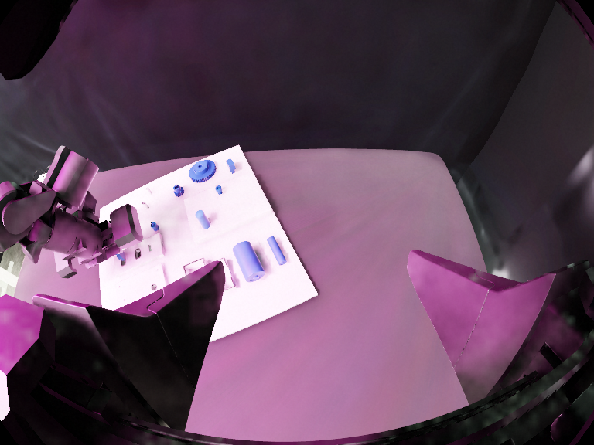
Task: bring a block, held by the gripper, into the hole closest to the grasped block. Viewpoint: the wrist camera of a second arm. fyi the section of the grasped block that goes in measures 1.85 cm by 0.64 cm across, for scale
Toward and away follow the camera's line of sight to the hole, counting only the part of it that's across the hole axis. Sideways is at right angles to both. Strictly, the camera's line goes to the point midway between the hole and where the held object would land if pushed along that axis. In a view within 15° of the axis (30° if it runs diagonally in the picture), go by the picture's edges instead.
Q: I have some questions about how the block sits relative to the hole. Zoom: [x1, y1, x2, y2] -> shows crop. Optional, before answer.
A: [80, 220, 180, 320]
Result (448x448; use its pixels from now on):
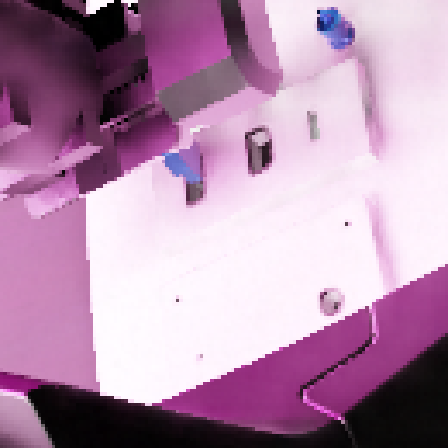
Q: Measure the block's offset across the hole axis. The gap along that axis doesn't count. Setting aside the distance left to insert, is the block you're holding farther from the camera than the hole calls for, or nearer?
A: Farther
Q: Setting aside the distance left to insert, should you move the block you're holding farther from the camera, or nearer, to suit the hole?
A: Nearer
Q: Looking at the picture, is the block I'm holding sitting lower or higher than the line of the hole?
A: higher
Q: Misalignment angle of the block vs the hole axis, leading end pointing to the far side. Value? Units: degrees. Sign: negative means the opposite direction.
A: -1.2
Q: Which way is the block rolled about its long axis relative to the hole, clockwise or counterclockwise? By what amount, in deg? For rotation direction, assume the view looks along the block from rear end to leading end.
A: Hard to tell from this view: somewhere between 14.0° clockwise and 15.0° counterclockwise. A closer look or another angle would help.
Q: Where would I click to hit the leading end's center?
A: (195, 164)
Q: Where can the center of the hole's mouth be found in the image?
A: (194, 181)
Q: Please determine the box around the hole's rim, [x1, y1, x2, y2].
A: [186, 159, 202, 203]
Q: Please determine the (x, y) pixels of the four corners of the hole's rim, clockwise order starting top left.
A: (186, 165), (199, 159), (202, 197), (189, 203)
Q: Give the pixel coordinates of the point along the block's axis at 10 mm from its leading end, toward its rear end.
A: (182, 153)
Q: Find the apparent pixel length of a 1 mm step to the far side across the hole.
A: 1.6
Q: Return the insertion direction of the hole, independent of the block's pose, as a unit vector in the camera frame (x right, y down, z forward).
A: [0.03, 0.52, 0.85]
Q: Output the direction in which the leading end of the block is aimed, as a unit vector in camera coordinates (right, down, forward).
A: [0.04, 0.54, 0.84]
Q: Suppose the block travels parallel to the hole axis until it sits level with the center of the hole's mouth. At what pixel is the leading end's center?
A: (197, 165)
